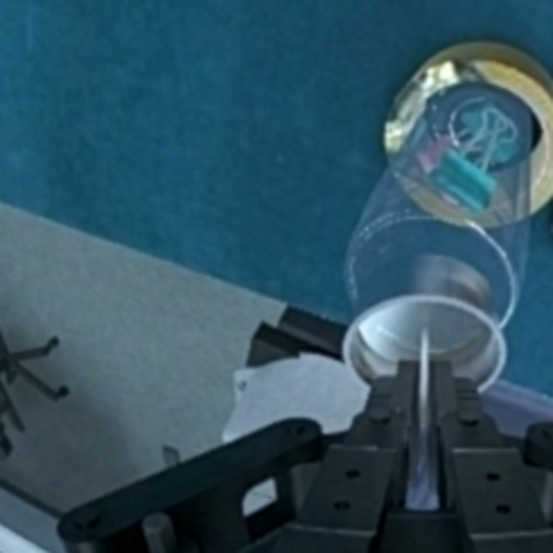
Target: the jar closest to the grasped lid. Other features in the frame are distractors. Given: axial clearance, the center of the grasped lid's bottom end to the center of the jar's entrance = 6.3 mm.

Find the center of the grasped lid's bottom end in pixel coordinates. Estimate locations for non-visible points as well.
(425, 309)
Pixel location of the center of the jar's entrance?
(429, 288)
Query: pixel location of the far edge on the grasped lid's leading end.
(411, 355)
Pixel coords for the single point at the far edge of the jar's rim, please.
(413, 344)
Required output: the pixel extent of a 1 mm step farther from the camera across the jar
2.3
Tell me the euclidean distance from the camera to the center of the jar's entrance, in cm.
18.1 cm
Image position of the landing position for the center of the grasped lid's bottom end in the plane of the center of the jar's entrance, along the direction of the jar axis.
(428, 298)
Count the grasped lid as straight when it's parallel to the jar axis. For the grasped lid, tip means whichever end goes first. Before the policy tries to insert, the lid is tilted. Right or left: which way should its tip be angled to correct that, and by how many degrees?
Right, 10.4 degrees
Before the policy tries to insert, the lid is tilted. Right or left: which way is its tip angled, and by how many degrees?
Left, 10.4 degrees
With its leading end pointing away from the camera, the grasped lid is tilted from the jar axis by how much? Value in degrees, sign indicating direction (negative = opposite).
-1.8
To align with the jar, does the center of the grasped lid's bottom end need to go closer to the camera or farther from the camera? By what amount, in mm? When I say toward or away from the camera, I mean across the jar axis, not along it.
Closer, 4 mm
